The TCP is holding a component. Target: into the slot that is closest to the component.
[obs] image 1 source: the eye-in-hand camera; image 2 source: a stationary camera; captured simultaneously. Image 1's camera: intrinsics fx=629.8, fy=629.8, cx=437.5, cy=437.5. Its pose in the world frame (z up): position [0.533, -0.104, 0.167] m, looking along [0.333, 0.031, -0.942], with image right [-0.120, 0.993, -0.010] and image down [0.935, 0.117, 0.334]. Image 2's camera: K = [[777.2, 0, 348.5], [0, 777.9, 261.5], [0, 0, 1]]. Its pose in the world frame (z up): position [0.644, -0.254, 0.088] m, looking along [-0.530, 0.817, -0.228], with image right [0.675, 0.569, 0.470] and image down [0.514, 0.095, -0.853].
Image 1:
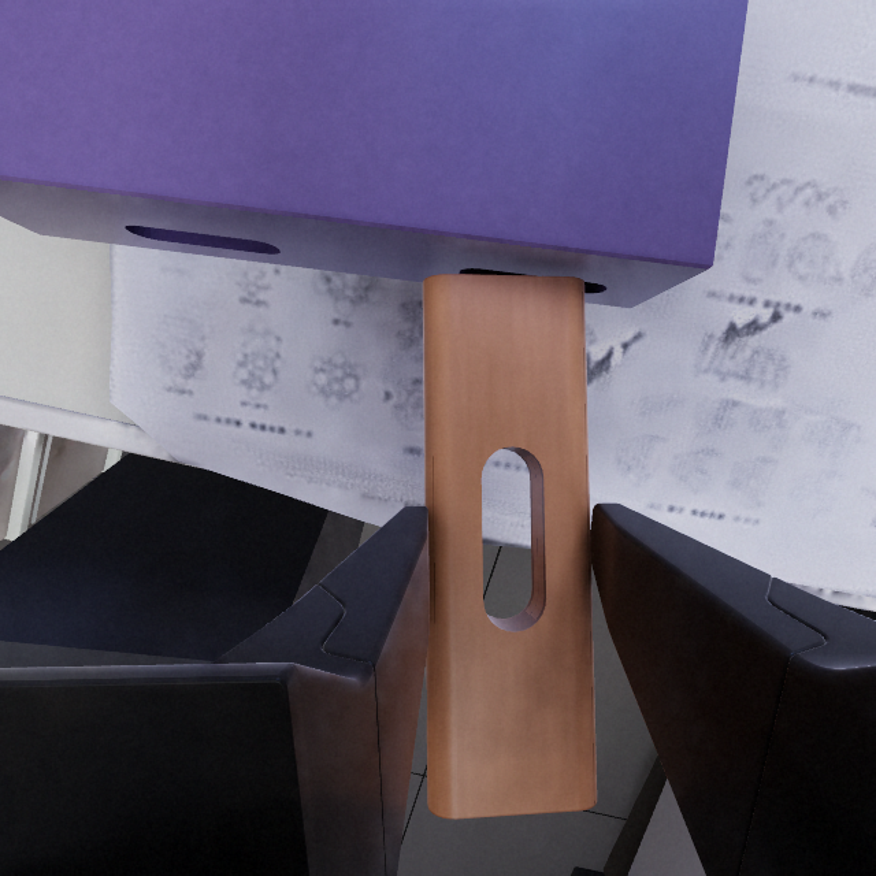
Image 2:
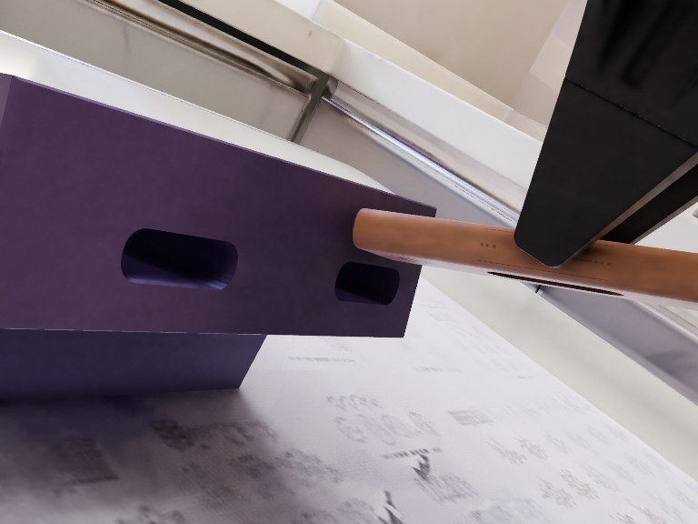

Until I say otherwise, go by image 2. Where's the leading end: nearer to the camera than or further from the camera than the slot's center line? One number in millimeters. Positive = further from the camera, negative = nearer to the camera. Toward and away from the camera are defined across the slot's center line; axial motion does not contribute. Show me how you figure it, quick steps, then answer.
Image 2: leading end at (379, 235), slot at (368, 284)
Image 1: leading end at (503, 283), slot at (532, 281)
Let g be the gap along the axis, d the offset away from image 2's camera, and s the offset downward in image 2
s ≈ -12.7 mm
In image 2 it looks -1.2 mm out along the axis: 0.84 g + 0.55 d + 0.02 s = -1.2
In image 1 it looks -5.0 mm across the axis (right is positive): 0.98 d - 0.21 s = -5.0
Solving: g = 4.0 mm, d = -7.8 mm
Answer: -7.8

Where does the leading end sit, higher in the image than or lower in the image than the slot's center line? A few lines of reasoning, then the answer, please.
Leading end at (379, 235), slot at (368, 284)
Gap along the axis ≈ 4.0 mm
Pushed straight in, it lands at (366, 231)
Its miss has a component of 49.5 px toward the top of the picture
Scale that way ≈ 3.9 px/mm
Offset = 49.5 / 3.9 = 12.7 mm
Answer: Higher

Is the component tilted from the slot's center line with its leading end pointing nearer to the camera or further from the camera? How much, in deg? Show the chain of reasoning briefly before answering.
If it were straight, the component would be seen about 57° from end-on
It's seen about 64° from end-on
Its rear end leans 64 - 57 = 7° further from the camera, so its leading end points nearer to the camera
Answer: Nearer, 7°

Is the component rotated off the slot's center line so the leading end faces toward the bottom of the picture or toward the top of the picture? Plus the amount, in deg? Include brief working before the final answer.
Leading end at (379, 235)
50 mm back along its center line: (581, 266)
If it were straight, that would be at (569, 286)
The difference has a component of 24.2 px toward the top of the picture
At about 4.63 px/mm, that's 24.2 / 4.63 = 5.2 mm
Its rear end leans asin(5.2 / 50) = 6° that way, so its leading end points toward the bottom of the picture
Answer: Down, 6°

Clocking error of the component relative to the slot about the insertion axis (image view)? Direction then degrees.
CW 4 deg

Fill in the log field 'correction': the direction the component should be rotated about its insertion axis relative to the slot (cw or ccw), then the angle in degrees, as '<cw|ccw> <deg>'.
ccw 4

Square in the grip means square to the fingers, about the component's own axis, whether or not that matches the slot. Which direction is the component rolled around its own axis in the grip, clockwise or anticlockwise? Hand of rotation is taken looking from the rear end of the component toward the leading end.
Clockwise
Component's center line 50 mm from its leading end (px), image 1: (508, 567)
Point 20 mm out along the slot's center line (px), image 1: (520, 381)
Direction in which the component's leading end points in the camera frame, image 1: [-0.01, -1.00, 0.06]
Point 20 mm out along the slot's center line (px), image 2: (433, 304)
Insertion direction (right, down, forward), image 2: [-0.78, -0.24, 0.57]
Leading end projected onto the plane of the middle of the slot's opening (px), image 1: (506, 261)

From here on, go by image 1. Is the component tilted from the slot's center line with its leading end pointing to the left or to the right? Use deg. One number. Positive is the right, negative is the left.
-8

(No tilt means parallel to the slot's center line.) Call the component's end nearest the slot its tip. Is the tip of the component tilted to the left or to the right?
The tip is tilted to the left.
